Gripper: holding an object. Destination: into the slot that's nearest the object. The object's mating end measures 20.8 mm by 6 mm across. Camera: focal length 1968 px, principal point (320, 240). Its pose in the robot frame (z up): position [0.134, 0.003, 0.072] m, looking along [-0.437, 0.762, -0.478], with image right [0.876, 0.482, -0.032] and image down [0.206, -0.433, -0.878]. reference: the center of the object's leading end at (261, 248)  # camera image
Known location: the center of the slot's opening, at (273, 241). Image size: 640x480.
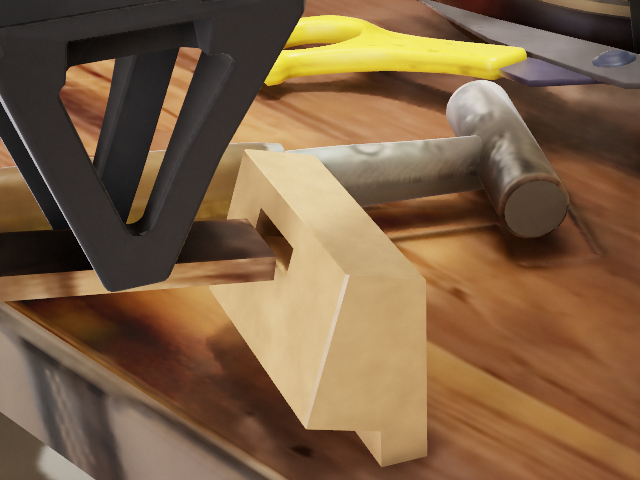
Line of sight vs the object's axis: 68°
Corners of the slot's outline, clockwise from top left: (260, 207), (293, 248), (286, 276), (253, 234)
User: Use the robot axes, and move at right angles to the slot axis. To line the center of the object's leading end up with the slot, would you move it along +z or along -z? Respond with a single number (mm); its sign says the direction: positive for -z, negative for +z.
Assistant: -1.3
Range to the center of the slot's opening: 45.6 cm
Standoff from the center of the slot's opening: 3.3 mm
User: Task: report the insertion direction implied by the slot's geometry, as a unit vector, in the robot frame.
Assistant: [0.61, 0.73, -0.29]
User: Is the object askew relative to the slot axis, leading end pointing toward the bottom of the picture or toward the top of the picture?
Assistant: Up
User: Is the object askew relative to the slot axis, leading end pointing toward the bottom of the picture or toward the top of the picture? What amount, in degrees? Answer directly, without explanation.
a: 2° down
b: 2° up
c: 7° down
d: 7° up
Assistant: d
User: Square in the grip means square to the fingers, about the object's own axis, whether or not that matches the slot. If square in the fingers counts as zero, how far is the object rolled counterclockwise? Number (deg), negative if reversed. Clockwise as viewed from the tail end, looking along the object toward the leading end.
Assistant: 1
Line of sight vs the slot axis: 66°
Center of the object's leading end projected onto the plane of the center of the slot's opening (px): (274, 249)
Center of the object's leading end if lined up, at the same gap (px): (260, 240)
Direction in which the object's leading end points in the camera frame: [0.92, -0.06, 0.40]
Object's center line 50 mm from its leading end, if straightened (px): (53, 233)
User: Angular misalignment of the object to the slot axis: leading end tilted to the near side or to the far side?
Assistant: Near side
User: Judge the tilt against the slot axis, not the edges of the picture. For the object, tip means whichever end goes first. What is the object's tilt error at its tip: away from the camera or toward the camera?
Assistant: The tip is off by 2° toward the camera.
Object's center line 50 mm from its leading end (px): (50, 262)
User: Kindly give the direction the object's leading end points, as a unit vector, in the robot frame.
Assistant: [0.62, 0.77, -0.17]
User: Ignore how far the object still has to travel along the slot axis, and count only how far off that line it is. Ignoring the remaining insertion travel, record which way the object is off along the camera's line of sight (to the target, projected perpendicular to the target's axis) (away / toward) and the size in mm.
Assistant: Toward, 1.0 mm
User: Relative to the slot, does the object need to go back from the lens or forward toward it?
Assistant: Back from the lens, 1.0 mm.
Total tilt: 8°
